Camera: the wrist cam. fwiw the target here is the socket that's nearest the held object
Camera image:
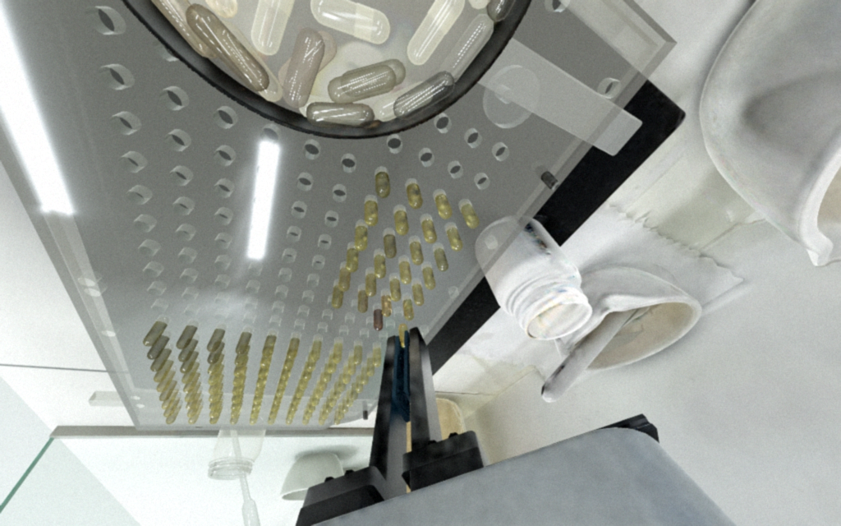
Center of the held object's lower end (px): (402, 324)
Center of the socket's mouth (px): (398, 315)
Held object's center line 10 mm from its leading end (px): (404, 335)
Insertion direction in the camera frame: [-0.14, -0.68, 0.72]
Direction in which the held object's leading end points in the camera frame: [-0.15, -0.55, 0.82]
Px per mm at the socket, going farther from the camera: 0.9
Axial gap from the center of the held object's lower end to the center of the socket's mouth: 6.4 mm
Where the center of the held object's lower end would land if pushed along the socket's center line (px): (401, 317)
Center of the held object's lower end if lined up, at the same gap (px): (399, 323)
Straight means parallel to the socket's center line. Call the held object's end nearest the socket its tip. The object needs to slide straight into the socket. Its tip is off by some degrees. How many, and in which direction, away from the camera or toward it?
9 degrees, away from the camera.
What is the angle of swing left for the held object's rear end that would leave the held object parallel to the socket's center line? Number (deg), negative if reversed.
1
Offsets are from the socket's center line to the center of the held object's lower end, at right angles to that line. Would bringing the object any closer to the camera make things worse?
No
